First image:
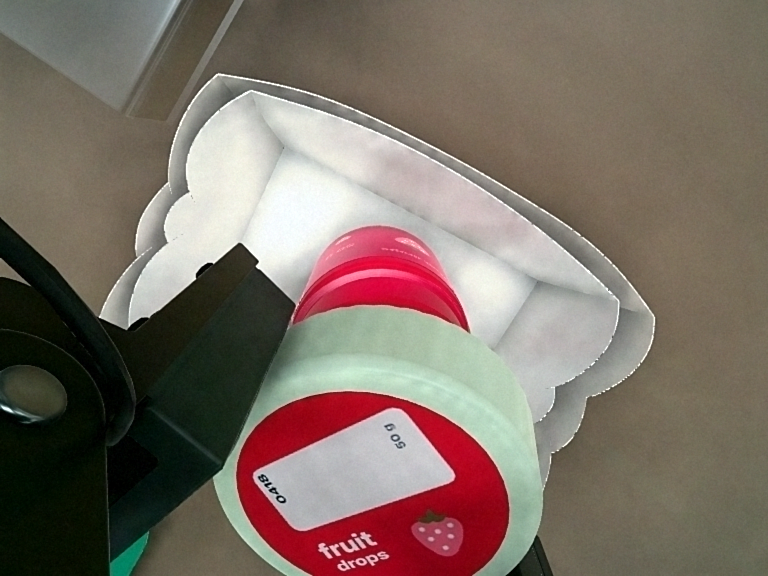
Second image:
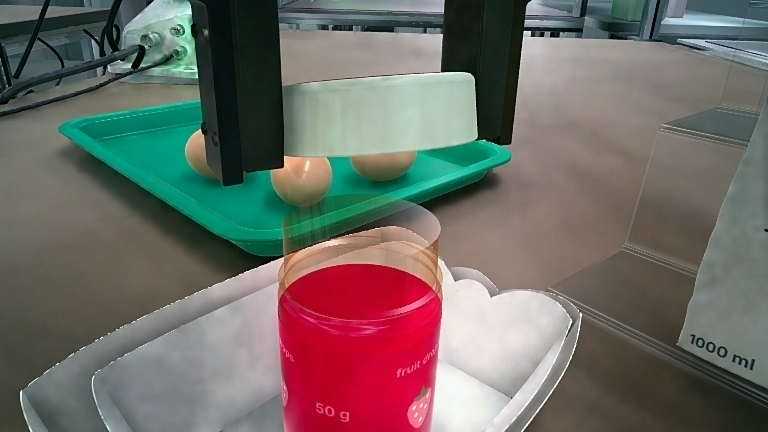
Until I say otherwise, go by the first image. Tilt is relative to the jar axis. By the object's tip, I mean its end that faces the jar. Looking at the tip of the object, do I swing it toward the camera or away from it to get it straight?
Away
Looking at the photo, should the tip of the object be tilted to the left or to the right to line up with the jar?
To the left.
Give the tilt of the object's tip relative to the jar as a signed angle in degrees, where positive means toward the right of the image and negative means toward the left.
+10.6°
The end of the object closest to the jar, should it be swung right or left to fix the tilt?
It should be swung left.
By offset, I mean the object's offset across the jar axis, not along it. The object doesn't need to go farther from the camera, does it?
Yes, it does.
